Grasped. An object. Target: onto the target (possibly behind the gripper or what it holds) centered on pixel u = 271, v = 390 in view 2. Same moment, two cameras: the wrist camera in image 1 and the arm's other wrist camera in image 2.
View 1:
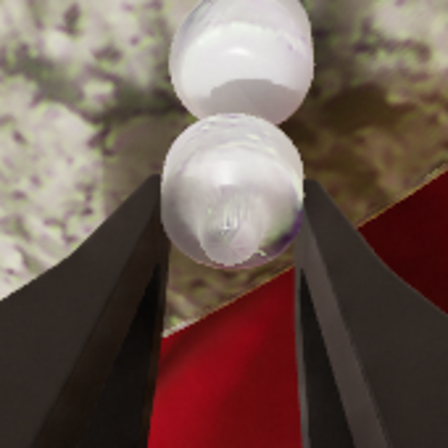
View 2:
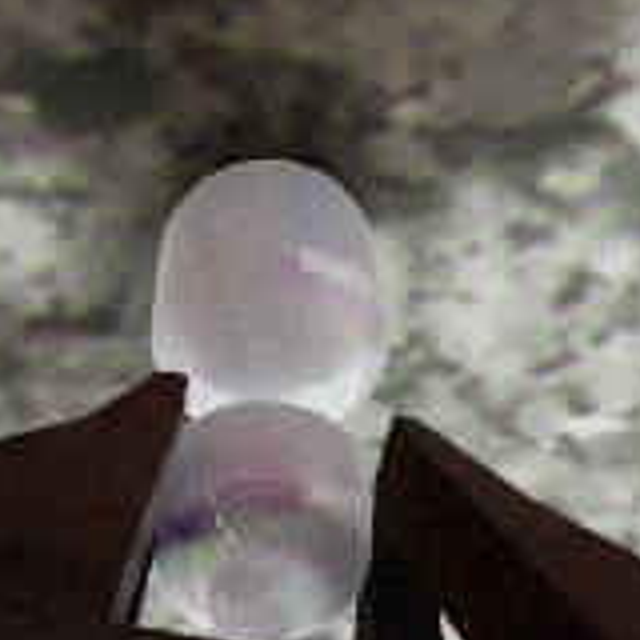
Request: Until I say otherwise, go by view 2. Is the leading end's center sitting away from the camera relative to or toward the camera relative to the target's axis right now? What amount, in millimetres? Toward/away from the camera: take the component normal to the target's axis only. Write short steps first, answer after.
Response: View 2: leading end at [267, 478], target at [271, 390]
View 1: leading end at [233, 172], target at [235, 82]
Let g be the gap along the axis, d the offset away from view 2's camera, and s the offset to the right in view 2
s ≈ -0.7 mm
In view 2 it looks 9.2 mm out along the axis: 0.66 g + 0.76 d = 9.2
In view 1 it looks 14.6 mm out along the axis: 0.39 g - 0.82 d + 0.41 s = 14.6
Solving: g = 22.5 mm, d = -7.4 mm
=> toward, 7.4 mm

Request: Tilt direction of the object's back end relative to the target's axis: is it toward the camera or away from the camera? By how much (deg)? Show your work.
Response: Leading end at [267, 478]
20 mm back along its center line: [254, 623]
If it were straight, that would be at [270, 625]
The difference has a component of 2.7 px toward the camera
At about 7.07 px/mm, that's 2.7 / 7.07 = 0.4 mm
Its back end leans asin(0.4 / 20) = 1° that way, so its leading end points away from the camera
=> toward, 1°
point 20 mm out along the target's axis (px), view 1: [222, 127]
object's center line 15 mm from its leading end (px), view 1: [230, 222]
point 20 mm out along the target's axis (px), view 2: [275, 510]
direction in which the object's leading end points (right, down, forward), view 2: [0.02, -0.57, 0.82]
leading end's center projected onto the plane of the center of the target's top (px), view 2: [264, 343]
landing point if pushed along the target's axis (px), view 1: [246, 116]

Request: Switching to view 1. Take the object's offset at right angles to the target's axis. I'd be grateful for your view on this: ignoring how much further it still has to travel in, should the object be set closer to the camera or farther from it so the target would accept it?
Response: closer

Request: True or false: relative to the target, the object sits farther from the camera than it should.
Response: True

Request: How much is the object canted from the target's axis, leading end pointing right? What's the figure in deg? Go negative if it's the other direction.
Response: -5

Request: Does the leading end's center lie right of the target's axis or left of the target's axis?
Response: right
